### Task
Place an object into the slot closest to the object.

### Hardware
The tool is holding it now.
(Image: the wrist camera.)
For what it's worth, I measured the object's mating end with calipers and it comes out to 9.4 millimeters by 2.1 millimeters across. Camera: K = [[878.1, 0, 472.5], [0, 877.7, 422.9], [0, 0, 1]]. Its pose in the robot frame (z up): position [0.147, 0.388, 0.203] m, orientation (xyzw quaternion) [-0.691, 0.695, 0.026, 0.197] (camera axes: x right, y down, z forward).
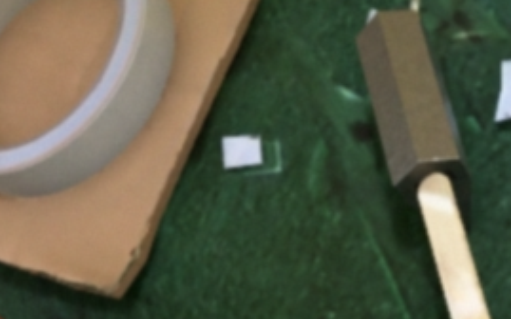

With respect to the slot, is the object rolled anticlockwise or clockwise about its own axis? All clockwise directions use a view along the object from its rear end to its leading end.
anticlockwise
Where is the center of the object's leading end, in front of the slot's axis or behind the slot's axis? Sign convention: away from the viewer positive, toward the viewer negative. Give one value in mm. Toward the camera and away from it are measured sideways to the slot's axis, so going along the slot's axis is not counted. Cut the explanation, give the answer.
-5.7
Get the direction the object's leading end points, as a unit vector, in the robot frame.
[0.96, 0.29, -0.01]
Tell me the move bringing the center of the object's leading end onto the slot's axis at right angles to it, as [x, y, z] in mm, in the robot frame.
[-0.2, 0.8, -5.6]
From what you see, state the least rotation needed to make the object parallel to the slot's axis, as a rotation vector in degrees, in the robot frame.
[0, -1, 0]
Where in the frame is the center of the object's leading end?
x=430, y=178
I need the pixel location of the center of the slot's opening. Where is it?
x=433, y=182
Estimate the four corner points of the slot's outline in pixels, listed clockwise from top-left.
x=410, y=187, x=450, y=169, x=456, y=178, x=416, y=195
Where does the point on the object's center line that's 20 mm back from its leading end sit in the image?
x=448, y=244
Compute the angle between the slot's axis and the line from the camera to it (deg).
56 degrees
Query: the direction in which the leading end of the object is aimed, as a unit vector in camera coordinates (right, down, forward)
[-0.24, -0.91, 0.33]
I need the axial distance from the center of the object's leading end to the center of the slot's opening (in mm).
2.2 mm
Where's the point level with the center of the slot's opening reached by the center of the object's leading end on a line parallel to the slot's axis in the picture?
x=428, y=170
